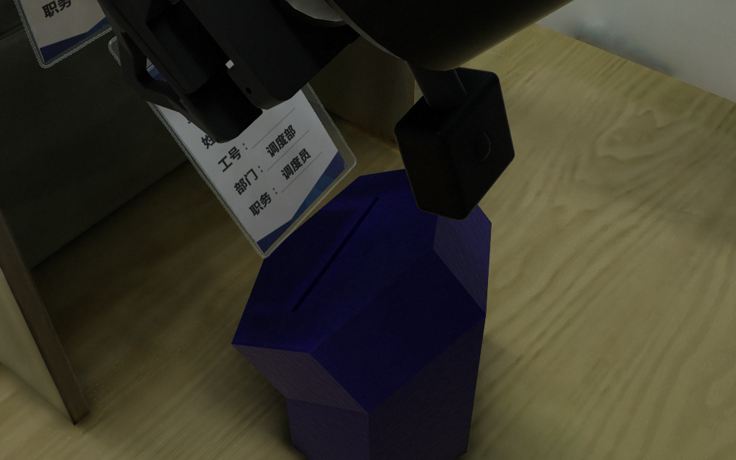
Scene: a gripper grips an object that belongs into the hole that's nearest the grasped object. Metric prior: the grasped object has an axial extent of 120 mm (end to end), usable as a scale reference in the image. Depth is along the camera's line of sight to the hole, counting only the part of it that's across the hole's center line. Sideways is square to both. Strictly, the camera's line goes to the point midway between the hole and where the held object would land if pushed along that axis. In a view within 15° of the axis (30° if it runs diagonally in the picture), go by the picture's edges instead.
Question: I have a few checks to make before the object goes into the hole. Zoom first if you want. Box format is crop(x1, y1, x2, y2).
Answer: crop(140, 90, 430, 380)
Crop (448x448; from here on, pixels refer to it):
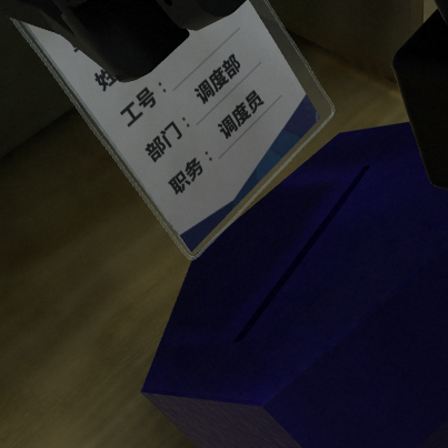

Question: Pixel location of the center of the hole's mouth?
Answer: (305, 250)

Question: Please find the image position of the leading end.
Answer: (267, 186)

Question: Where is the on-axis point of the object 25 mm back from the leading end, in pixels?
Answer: (226, 123)

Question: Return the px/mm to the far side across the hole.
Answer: 1.3

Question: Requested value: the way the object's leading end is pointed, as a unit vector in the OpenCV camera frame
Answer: [0.49, 0.76, 0.43]

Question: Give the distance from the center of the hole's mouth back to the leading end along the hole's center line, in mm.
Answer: 25.5

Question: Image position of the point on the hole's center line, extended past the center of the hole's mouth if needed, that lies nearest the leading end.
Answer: (256, 195)

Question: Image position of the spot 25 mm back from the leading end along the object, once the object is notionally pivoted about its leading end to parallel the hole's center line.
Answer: (218, 129)

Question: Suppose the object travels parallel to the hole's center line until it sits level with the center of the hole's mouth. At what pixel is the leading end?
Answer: (316, 241)

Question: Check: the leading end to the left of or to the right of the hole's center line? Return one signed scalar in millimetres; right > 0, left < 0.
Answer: 4.7

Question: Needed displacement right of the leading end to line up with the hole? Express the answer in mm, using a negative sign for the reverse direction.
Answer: -4.7

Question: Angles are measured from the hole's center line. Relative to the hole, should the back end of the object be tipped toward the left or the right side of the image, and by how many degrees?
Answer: Toward the left side, 7.0 degrees

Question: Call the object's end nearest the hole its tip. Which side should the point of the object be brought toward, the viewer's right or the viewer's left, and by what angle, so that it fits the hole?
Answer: The viewer's right, 7.0°
